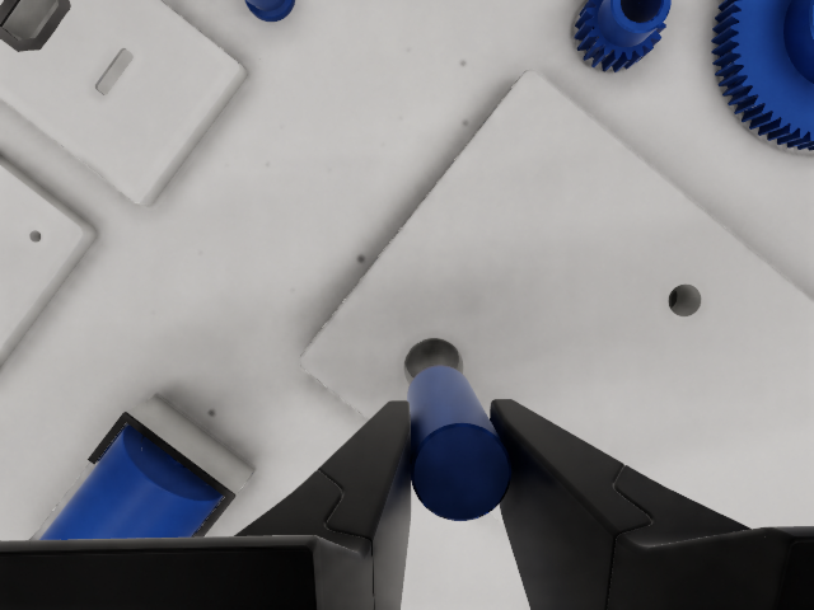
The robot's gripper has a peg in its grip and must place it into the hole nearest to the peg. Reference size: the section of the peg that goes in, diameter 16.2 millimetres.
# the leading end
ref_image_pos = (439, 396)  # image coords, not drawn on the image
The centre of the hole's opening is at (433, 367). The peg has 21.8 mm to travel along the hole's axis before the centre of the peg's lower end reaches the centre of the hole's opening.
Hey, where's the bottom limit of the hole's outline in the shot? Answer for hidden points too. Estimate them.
(433, 396)

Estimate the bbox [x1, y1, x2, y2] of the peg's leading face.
[407, 364, 472, 428]

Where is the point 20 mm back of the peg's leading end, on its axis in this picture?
(446, 419)

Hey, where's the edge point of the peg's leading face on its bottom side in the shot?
(439, 429)

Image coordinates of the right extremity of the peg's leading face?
(472, 396)

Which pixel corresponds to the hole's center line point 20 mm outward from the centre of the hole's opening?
(436, 383)

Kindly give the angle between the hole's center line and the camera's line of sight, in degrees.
11

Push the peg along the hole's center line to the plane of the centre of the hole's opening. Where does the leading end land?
(435, 378)

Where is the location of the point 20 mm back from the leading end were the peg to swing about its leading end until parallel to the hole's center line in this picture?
(444, 420)

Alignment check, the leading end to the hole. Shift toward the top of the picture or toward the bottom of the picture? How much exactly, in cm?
0.3 cm up
